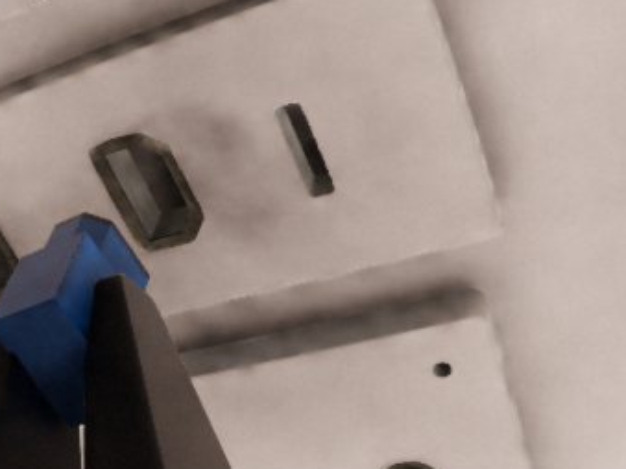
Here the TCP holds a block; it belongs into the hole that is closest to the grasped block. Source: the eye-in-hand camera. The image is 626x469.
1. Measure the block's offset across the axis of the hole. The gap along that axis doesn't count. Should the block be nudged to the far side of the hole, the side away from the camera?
No
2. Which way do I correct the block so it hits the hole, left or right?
right
